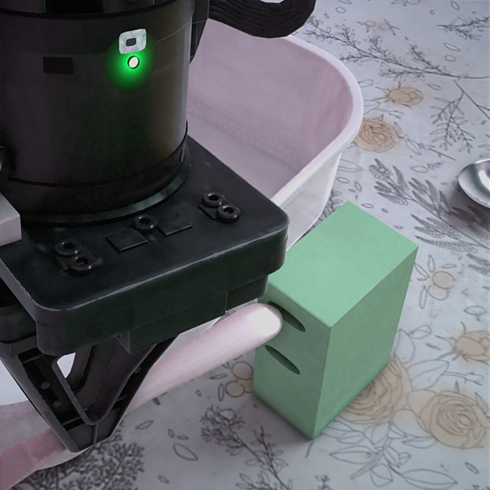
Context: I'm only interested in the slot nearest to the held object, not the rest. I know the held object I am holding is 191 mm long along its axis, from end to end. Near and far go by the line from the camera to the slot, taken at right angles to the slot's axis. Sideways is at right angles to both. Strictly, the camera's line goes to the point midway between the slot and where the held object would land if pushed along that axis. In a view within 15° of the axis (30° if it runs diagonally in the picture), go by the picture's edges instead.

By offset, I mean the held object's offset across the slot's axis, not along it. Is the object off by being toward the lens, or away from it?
Toward the lens, 2 mm.

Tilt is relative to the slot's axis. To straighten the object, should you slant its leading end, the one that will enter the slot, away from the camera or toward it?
away

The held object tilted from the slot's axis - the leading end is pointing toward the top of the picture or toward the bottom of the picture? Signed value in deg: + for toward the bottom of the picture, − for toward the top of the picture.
9.8

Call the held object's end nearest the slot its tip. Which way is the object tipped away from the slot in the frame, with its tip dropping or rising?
dropping

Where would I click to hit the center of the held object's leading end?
[278, 310]

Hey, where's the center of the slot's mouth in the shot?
[286, 316]

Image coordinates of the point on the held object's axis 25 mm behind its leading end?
[221, 344]

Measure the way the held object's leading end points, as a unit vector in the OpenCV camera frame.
[0.81, -0.43, 0.40]

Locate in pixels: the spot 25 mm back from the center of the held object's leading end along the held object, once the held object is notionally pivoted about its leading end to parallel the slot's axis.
[229, 353]

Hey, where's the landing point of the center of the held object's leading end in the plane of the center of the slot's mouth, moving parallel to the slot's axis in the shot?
[282, 307]
